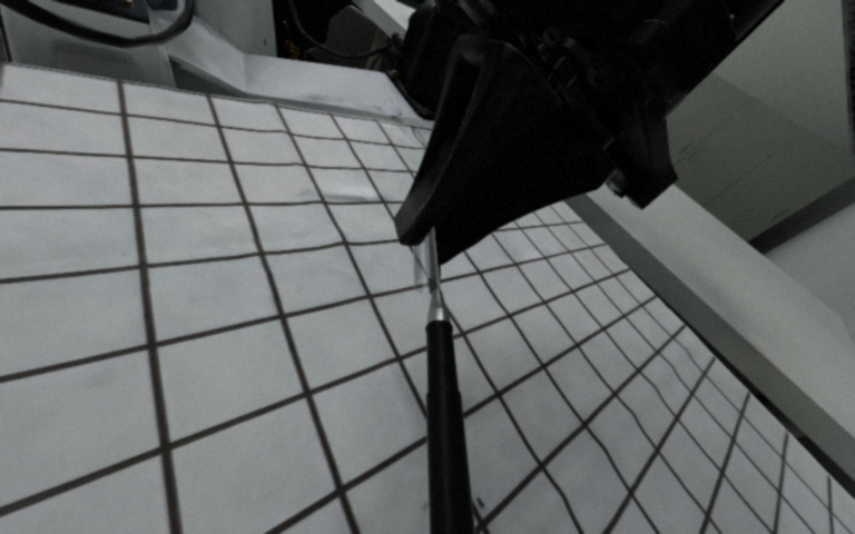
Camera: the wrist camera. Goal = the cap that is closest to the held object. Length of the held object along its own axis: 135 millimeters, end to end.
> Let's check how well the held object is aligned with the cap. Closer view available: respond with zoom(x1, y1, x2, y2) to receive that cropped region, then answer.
zoom(370, 210, 550, 390)
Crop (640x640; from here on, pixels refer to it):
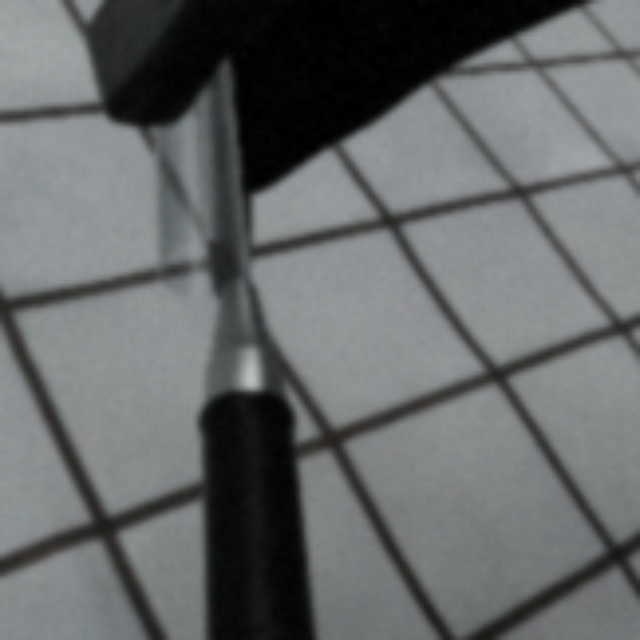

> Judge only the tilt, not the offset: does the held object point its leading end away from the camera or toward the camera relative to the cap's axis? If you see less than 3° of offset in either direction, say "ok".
Away

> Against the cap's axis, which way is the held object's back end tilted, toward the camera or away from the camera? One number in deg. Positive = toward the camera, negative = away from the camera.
5

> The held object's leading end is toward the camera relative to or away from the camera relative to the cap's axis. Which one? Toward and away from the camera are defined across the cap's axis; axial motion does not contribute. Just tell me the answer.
Toward

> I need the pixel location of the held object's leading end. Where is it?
(238, 288)

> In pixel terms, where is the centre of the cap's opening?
(202, 270)

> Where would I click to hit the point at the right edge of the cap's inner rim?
(245, 267)

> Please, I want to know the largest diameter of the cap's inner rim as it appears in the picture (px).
85 px

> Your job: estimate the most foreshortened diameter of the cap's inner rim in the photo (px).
53 px

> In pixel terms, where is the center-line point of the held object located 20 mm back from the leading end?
(249, 463)

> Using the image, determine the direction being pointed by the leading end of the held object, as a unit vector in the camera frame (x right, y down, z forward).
[-0.03, -0.69, 0.73]

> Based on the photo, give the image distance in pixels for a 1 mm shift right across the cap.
9.5

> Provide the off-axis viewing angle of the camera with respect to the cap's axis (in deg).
51°

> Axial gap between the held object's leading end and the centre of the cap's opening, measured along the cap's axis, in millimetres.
6.8 mm

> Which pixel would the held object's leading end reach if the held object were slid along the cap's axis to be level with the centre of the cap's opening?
(233, 236)

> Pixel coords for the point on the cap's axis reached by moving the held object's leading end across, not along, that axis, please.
(205, 322)
